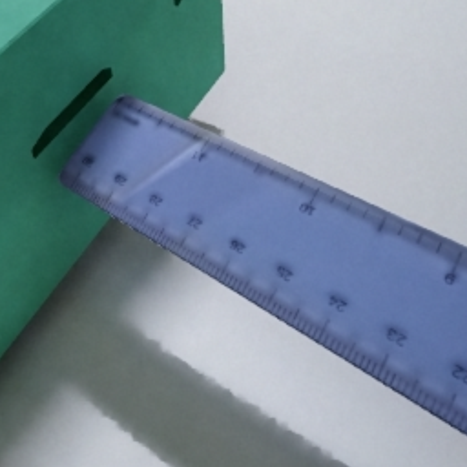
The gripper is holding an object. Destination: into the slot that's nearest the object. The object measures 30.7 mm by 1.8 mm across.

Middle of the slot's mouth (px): [73, 108]
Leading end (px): [87, 134]
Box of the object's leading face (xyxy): [55, 92, 117, 180]
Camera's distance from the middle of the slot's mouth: 14.5 cm
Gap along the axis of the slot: 2.1 mm
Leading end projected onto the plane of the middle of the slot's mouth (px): [81, 131]
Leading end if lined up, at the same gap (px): [80, 110]

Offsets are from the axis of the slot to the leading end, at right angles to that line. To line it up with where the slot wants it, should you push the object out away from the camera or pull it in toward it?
Pull in

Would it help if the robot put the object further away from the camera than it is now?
No

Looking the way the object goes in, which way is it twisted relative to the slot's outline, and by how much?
Counterclockwise, 14°

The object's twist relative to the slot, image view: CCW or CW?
CCW

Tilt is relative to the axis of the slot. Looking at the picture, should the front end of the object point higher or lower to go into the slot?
lower

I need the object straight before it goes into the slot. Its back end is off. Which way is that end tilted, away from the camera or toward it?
Away from the camera.
